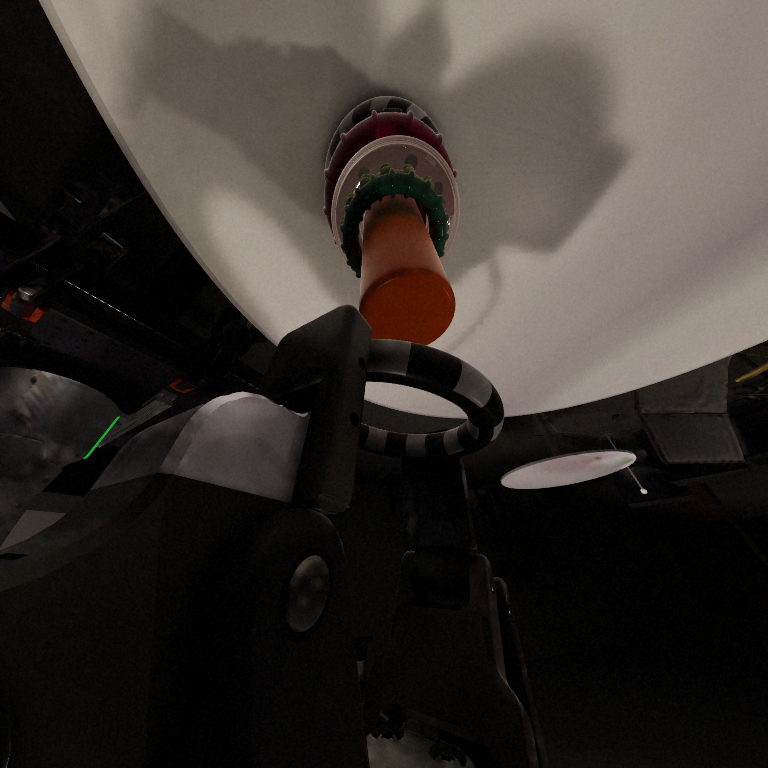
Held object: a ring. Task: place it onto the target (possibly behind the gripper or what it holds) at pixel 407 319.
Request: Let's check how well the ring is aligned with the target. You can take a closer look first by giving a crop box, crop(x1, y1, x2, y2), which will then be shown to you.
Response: crop(230, 230, 540, 540)
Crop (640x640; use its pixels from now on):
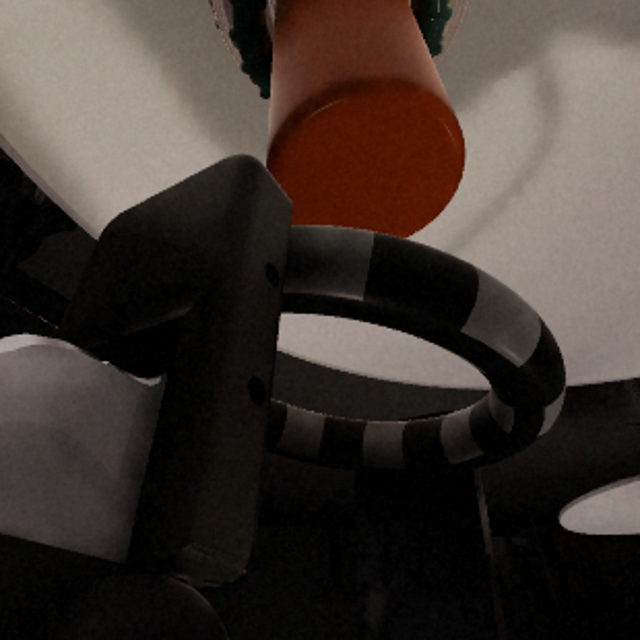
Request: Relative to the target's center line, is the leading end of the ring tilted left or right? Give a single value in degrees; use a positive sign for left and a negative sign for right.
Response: -13
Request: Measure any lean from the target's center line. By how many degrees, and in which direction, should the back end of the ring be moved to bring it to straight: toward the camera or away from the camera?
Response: 2°, toward the camera
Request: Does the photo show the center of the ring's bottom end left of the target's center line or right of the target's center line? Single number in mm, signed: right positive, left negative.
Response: -7.7
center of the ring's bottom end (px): (343, 354)
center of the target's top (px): (366, 184)
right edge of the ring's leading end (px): (546, 370)
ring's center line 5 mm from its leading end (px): (338, 383)
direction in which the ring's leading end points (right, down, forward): [0.18, -0.82, 0.55]
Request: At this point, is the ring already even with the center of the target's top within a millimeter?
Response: no
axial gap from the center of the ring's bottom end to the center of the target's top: 39.9 mm
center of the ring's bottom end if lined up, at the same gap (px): (393, 349)
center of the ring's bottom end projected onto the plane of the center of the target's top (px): (328, 189)
